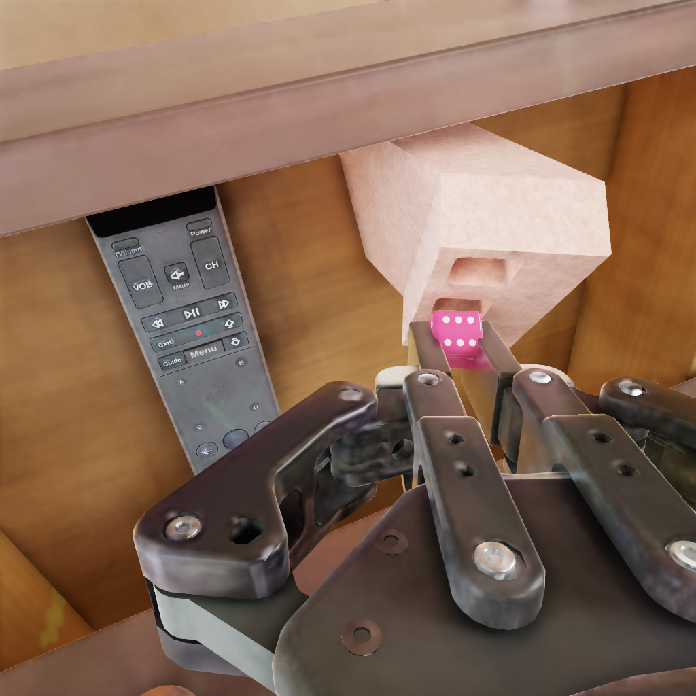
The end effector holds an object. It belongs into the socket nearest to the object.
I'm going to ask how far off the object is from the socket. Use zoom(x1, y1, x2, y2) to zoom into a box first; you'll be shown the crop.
zoom(400, 240, 540, 380)
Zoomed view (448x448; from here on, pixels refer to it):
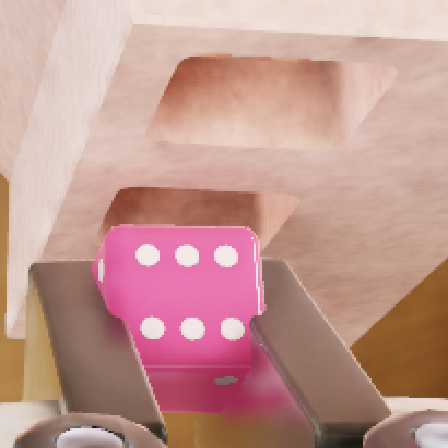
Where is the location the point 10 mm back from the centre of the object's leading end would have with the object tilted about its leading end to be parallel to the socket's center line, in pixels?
(167, 353)
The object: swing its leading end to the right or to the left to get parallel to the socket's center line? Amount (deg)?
right, 4°
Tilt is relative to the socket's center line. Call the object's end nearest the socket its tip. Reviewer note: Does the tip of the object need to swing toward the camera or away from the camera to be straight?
The tip needs to swing 4° toward the camera.
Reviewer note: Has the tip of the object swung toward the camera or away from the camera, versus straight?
The tip has swung 4° away from the camera.
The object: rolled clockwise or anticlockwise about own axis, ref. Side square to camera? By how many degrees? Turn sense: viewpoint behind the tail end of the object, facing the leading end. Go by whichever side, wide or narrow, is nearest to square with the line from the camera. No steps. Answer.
clockwise, 14°
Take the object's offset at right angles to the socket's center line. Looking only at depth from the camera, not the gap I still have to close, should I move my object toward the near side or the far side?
Toward the far side.
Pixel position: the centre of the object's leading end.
(166, 251)
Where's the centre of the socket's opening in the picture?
(192, 222)
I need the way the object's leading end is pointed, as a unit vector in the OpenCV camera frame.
[0.00, -0.94, 0.35]
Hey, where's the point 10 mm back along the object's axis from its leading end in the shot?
(174, 350)
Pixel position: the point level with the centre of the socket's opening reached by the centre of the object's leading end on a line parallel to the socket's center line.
(166, 193)
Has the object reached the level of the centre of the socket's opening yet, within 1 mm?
no
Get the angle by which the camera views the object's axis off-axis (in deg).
67°
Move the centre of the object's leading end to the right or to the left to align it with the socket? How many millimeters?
right, 2.4 mm
